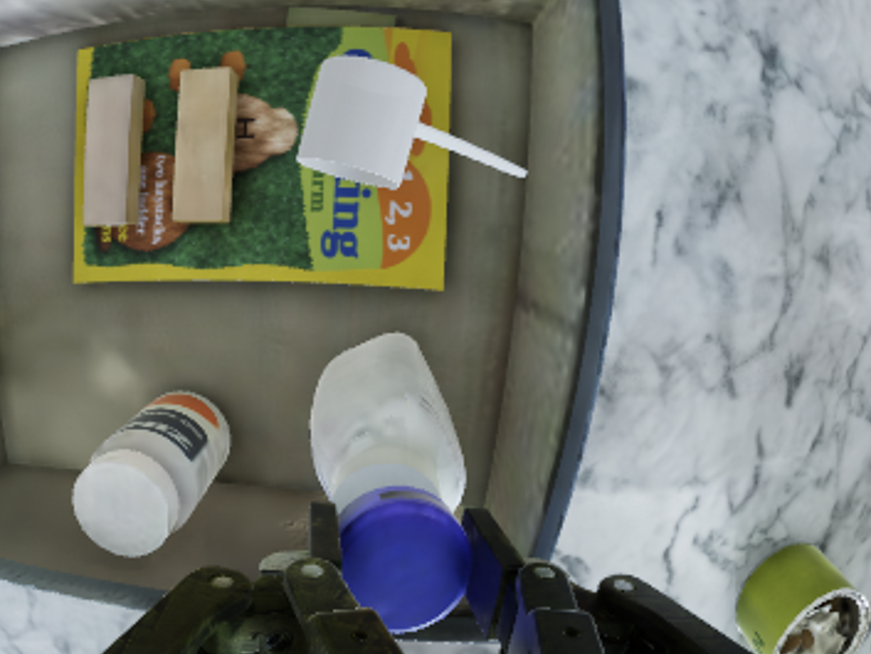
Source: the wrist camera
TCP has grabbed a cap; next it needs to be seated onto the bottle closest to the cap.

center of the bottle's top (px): [386, 515]
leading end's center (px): [394, 548]
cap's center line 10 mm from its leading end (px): [398, 562]
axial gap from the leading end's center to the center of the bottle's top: 16 mm
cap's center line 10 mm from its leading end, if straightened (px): [393, 566]
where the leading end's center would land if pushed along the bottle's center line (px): [394, 521]
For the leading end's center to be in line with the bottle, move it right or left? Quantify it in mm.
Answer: 2 mm left
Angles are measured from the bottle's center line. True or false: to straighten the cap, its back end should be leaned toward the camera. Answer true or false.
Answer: false
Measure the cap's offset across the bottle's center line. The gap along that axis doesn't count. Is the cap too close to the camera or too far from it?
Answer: Too far
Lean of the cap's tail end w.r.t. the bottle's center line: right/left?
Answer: right
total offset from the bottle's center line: 3 mm
